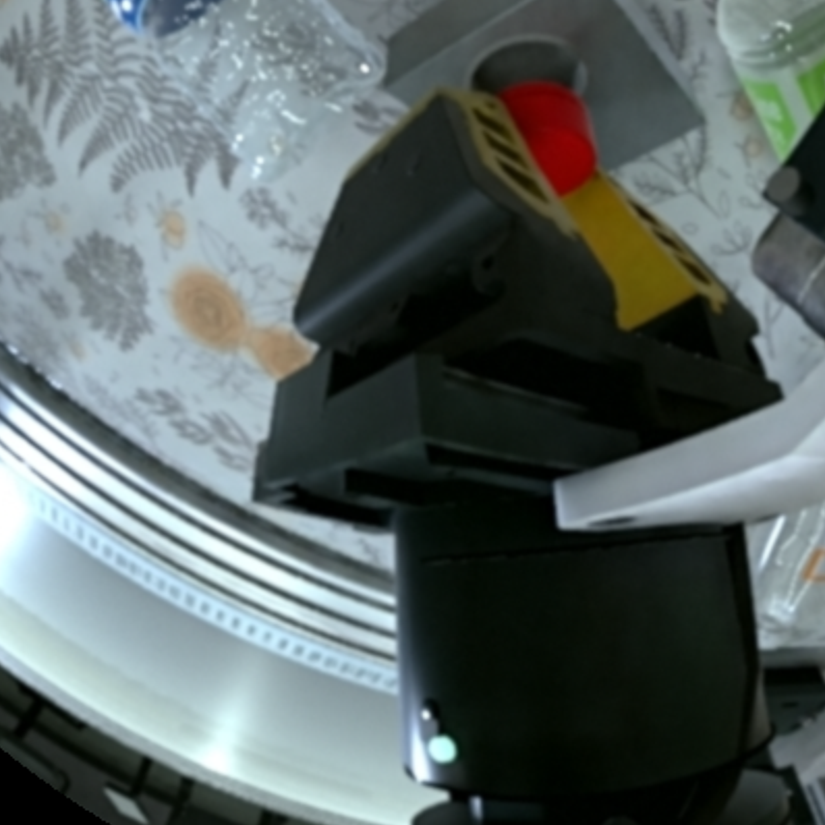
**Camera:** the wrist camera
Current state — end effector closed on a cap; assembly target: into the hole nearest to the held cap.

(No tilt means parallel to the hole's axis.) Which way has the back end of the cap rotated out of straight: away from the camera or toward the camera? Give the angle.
Toward the camera, 4°
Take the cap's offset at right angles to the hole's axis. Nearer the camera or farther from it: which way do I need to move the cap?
Nearer the camera.
